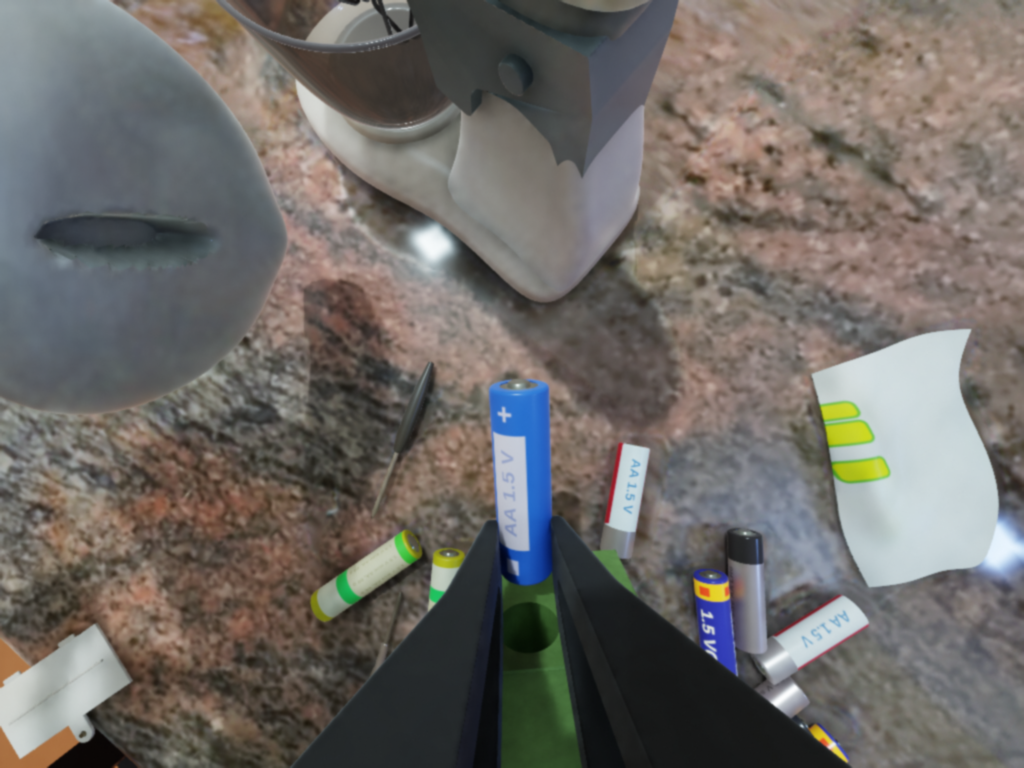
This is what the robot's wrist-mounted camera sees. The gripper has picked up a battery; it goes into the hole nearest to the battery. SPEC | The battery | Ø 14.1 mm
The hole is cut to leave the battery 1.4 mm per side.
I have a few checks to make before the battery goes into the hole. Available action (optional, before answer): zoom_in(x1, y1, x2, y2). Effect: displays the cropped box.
zoom_in(270, 378, 660, 768)
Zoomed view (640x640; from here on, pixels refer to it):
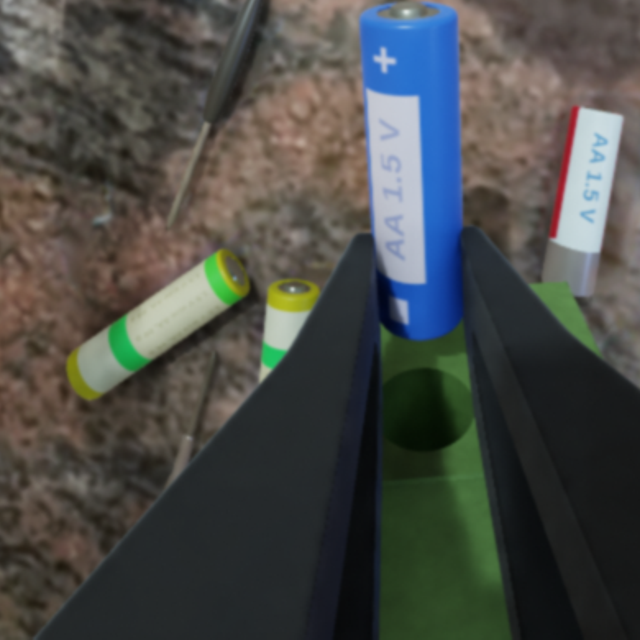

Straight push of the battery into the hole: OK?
Yes. It's lined up and straight, so guide it straight in.
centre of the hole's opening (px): (423, 406)
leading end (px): (420, 312)
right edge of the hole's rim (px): (474, 404)
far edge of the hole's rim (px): (421, 368)
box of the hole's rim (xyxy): [372, 367, 474, 451]
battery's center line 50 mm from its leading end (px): (408, 8)
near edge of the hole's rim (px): (425, 451)
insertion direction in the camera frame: [0.05, 0.97, 0.23]
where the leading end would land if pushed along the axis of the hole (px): (425, 409)
